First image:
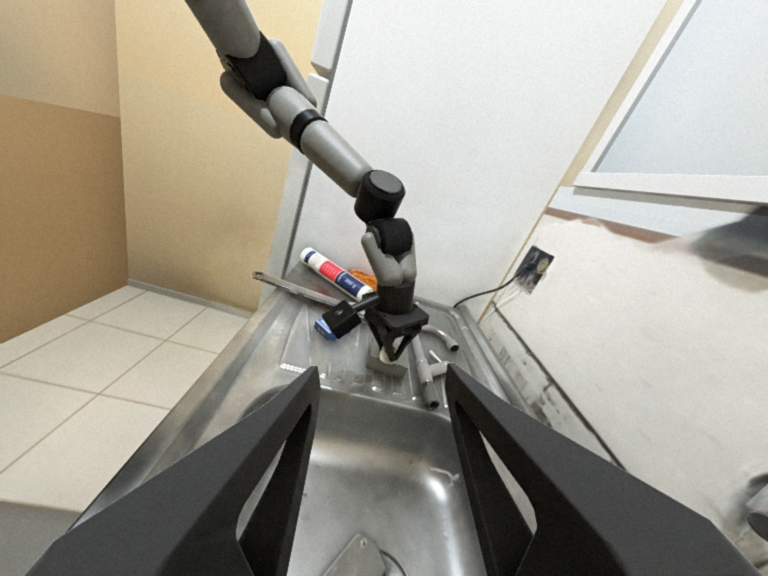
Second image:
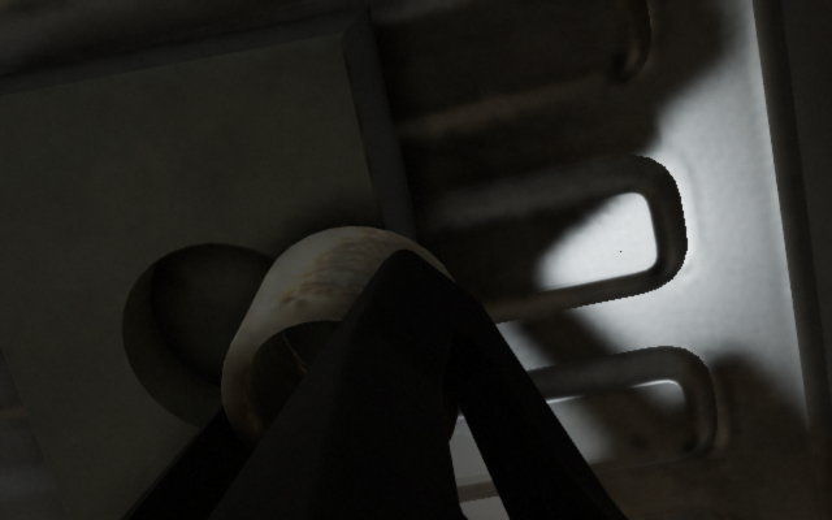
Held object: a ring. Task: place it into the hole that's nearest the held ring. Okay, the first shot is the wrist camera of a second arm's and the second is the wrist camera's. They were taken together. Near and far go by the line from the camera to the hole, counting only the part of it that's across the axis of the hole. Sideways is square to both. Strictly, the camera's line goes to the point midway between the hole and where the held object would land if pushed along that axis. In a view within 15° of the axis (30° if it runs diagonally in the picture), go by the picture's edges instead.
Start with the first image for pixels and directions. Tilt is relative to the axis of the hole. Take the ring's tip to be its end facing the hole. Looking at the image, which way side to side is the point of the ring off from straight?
Right
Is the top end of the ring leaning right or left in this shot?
Left.
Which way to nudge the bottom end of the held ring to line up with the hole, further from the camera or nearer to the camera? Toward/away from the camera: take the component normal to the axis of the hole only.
Further
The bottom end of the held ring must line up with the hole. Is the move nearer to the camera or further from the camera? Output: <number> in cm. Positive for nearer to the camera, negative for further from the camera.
-2.02
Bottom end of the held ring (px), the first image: (387, 358)
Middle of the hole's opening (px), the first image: (386, 351)
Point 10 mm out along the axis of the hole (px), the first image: (388, 347)
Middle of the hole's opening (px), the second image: (227, 343)
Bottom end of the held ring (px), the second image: (363, 317)
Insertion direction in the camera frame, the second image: [0.09, -0.38, 0.92]
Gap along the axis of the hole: 0.14 cm
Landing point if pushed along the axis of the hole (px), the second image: (364, 313)
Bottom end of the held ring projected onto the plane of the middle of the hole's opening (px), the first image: (387, 359)
